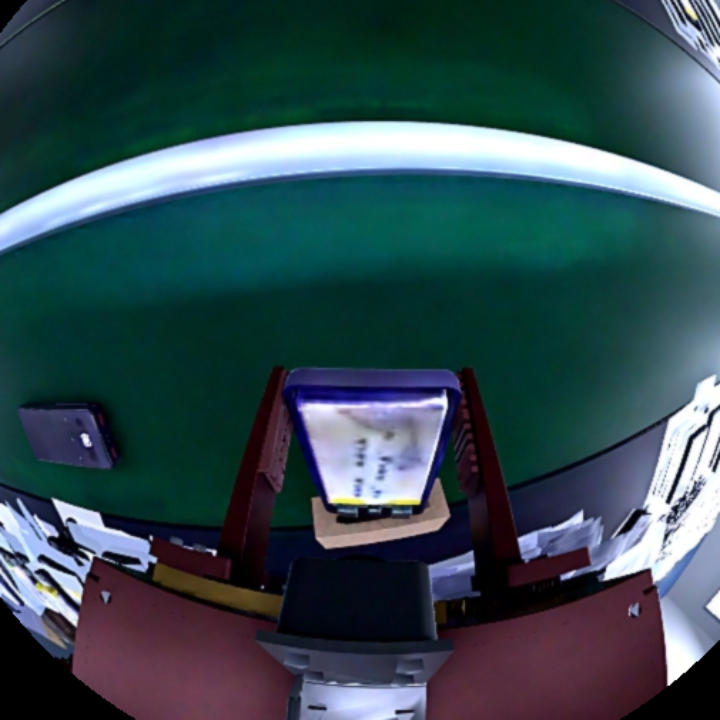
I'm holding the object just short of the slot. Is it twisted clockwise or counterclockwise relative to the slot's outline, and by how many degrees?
Clockwise, 11 degrees.
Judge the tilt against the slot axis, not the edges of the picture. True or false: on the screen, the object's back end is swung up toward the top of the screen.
True
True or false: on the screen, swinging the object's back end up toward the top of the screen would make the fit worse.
True
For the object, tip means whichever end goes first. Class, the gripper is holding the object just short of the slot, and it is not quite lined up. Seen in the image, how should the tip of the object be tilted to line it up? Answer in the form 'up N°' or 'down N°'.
up 4°
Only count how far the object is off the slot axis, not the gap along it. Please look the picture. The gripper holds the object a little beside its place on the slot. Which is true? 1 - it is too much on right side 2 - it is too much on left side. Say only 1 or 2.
2
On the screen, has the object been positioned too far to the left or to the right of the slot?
It has been positioned too far to the left.
